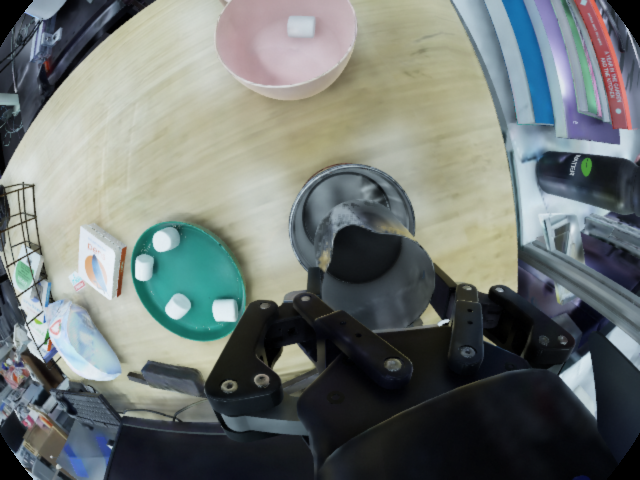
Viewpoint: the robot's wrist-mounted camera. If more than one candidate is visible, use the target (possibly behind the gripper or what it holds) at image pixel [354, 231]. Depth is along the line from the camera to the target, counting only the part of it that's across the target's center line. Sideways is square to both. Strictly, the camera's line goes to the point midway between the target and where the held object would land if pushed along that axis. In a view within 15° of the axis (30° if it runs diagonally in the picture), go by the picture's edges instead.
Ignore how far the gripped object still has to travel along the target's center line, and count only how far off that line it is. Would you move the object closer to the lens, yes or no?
Yes
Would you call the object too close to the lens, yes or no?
No
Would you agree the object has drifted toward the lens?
No
